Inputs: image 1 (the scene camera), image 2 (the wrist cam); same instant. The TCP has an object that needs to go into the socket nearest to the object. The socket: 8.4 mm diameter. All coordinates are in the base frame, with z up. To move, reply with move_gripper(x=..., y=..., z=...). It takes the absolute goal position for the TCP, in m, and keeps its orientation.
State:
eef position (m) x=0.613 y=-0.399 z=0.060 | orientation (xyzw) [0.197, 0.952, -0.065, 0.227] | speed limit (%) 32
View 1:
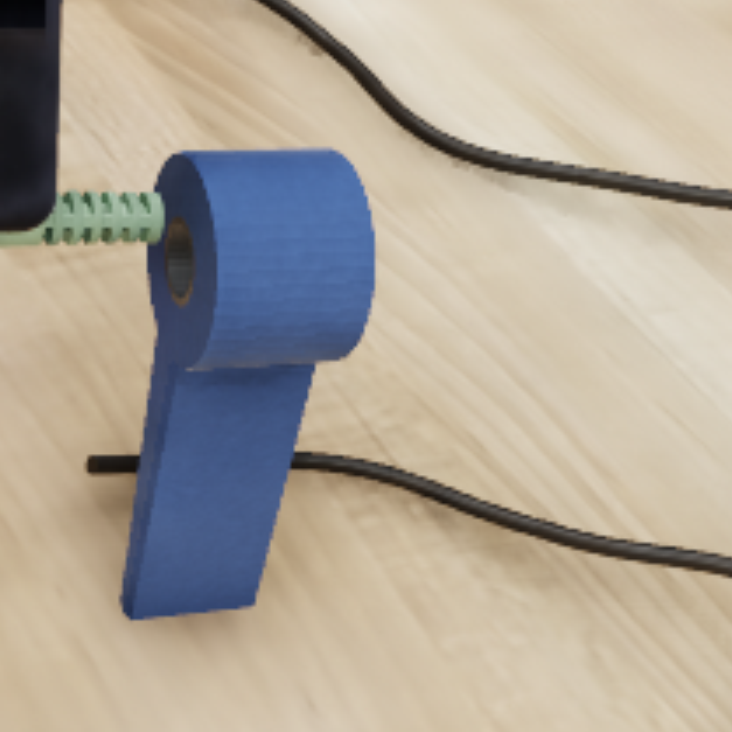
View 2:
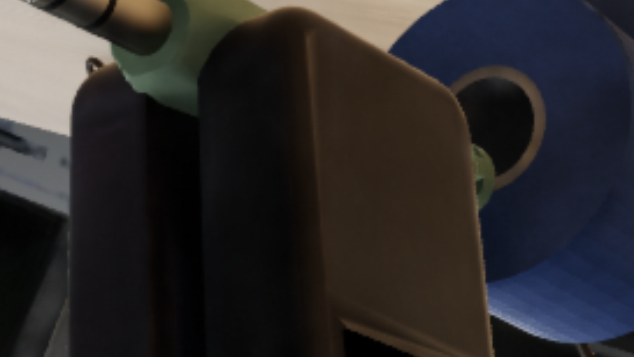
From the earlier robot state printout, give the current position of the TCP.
x=0.613 y=-0.399 z=0.060

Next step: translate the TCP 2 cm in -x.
move_gripper(x=0.593, y=-0.399, z=0.060)
